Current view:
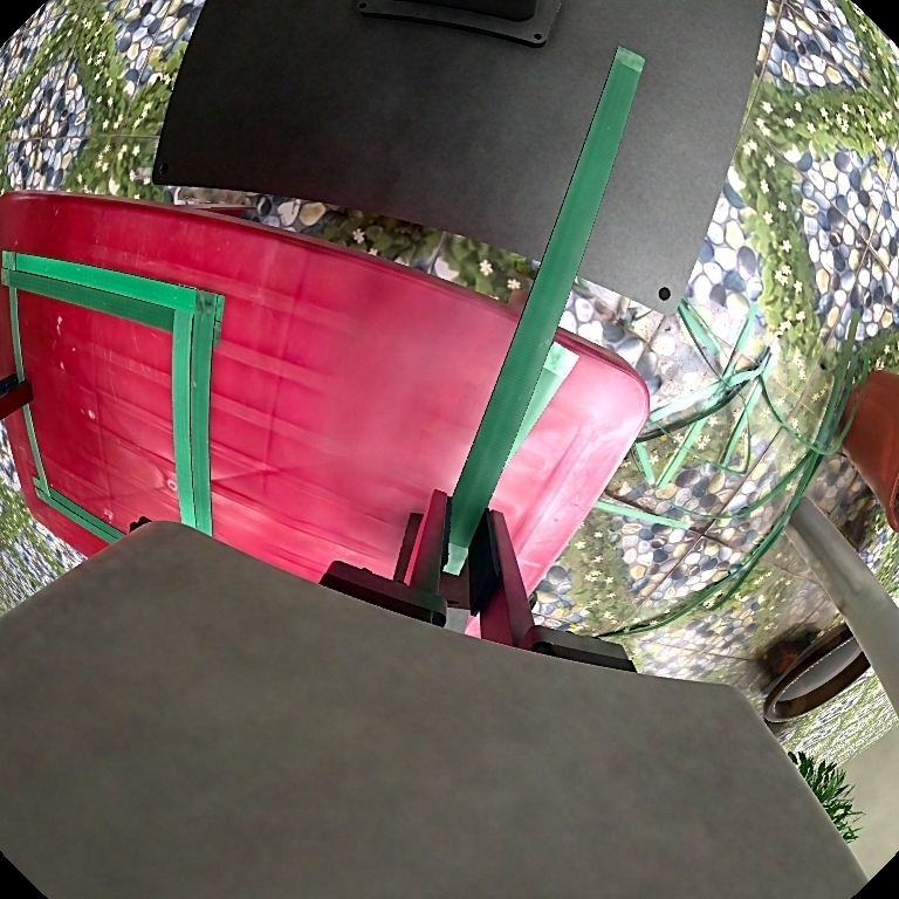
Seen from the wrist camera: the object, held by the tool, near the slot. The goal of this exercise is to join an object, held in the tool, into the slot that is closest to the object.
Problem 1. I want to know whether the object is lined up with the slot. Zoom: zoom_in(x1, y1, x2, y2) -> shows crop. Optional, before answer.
zoom_in(330, 420, 550, 640)
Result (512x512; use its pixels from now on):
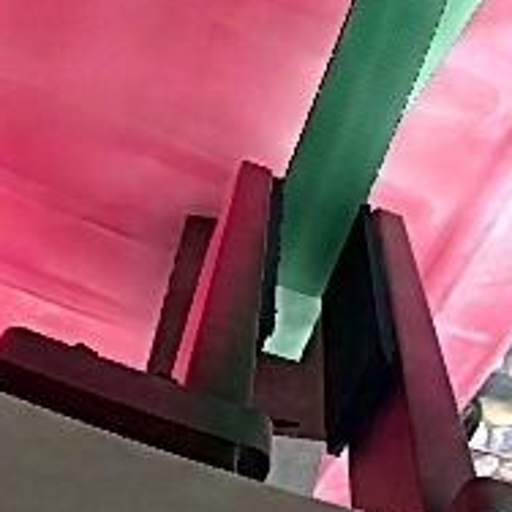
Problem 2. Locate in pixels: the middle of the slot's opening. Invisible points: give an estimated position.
[261, 421]
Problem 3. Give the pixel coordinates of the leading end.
[261, 348]
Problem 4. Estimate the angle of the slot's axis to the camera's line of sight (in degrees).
40.5
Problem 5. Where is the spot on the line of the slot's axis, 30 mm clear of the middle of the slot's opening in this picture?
[276, 321]
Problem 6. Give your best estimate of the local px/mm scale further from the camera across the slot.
3.5
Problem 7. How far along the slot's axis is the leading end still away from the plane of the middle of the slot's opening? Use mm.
25.6 mm
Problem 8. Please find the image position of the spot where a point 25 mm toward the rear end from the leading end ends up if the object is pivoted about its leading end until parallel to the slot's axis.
[274, 250]
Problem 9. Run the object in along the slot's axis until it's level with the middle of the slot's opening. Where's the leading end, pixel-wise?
[249, 432]
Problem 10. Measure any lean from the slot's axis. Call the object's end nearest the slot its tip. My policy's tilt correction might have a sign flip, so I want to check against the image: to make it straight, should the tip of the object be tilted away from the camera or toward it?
The tip should be tilted away from the camera.
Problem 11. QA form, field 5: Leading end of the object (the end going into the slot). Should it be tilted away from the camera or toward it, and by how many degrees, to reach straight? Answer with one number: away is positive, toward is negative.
18.5°
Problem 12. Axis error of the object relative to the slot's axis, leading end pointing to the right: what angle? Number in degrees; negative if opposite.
-12.8
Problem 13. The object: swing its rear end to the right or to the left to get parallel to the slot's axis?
left
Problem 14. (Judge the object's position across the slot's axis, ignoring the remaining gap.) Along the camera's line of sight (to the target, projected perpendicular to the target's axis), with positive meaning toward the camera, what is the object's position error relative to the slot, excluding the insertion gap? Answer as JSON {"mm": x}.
{"mm": 3.6}
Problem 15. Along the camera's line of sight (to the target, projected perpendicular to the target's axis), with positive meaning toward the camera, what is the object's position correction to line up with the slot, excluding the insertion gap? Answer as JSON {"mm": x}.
{"mm": -3.6}
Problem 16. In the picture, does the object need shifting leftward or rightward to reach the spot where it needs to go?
It needs shifting rightward.
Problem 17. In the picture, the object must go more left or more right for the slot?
More right
